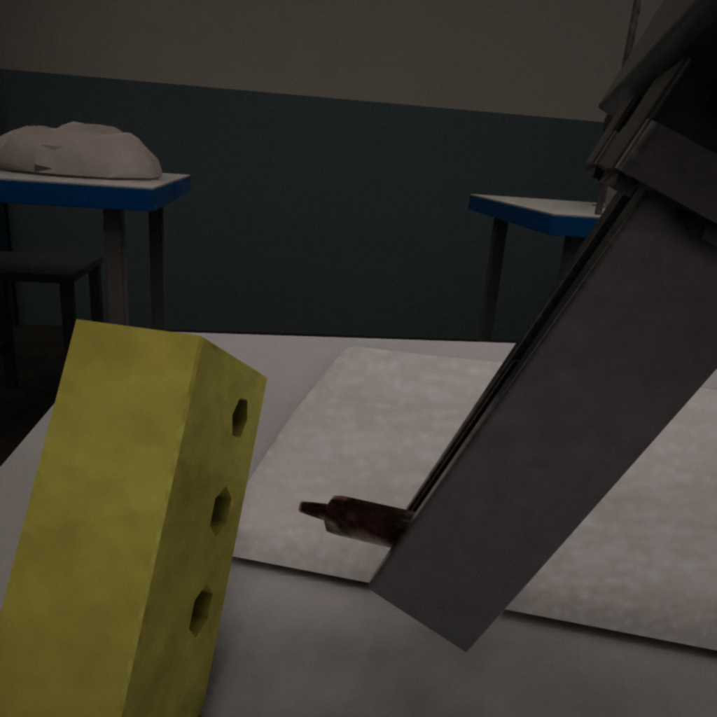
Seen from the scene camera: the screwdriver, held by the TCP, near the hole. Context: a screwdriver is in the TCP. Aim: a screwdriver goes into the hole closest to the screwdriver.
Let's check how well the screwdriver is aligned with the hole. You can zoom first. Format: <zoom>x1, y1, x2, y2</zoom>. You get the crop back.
<zoom>130, 310, 460, 640</zoom>
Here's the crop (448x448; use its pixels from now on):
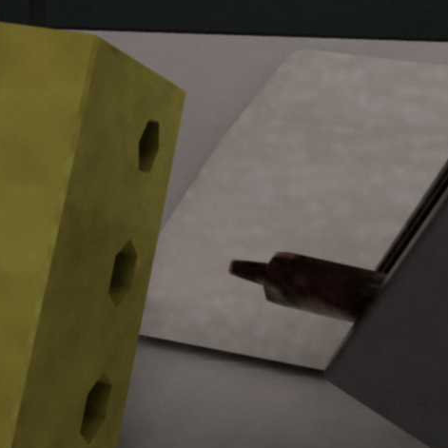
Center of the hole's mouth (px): [123, 273]
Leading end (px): [231, 266]
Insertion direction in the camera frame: [-0.98, -0.13, 0.17]
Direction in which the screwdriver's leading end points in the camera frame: [-0.96, -0.15, 0.25]
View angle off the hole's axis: 70.2°

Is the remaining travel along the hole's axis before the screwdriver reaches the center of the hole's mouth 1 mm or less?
No
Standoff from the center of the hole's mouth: 16.8 mm
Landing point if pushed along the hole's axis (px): [134, 249]
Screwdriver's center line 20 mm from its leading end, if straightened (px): [351, 288]

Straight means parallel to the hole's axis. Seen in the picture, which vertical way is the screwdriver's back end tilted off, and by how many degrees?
Down, 2.5°

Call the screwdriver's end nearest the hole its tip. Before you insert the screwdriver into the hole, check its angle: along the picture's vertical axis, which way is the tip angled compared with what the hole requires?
Up

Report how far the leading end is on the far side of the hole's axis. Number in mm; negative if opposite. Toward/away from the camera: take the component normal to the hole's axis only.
2.5

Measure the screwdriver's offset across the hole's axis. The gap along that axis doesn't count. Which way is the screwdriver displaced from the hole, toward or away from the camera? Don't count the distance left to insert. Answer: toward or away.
away

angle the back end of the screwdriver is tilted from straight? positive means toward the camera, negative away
+3.7°
